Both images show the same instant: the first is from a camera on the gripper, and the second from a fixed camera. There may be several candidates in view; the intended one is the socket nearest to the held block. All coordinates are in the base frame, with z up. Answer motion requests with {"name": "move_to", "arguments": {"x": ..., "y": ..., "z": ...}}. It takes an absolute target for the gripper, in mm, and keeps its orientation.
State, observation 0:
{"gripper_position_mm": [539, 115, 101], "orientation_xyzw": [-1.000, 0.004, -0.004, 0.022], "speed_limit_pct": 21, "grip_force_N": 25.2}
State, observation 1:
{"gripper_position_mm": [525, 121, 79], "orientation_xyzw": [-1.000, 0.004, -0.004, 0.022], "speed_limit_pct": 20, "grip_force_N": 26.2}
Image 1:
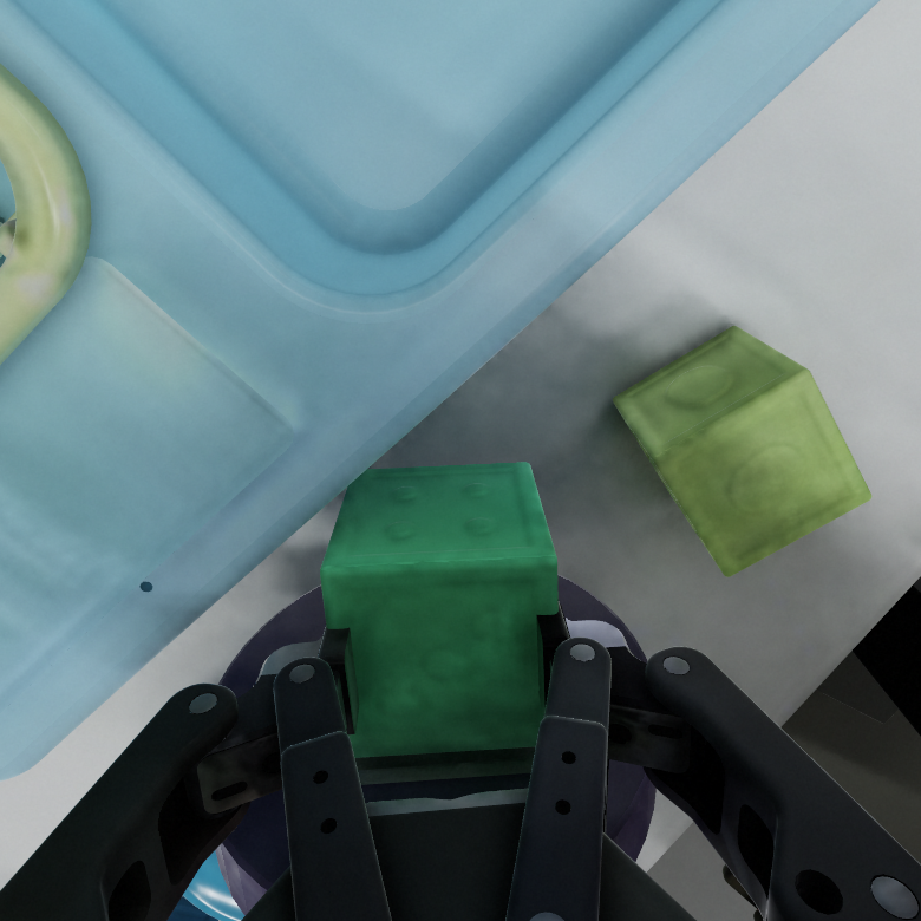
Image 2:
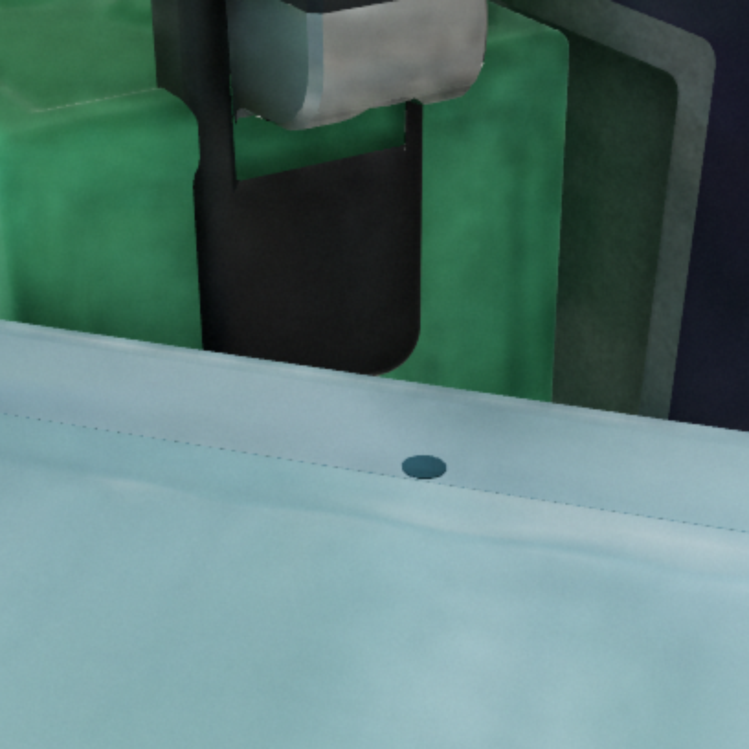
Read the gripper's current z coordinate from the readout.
79

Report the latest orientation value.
[-1.000, 0.004, -0.004, 0.022]
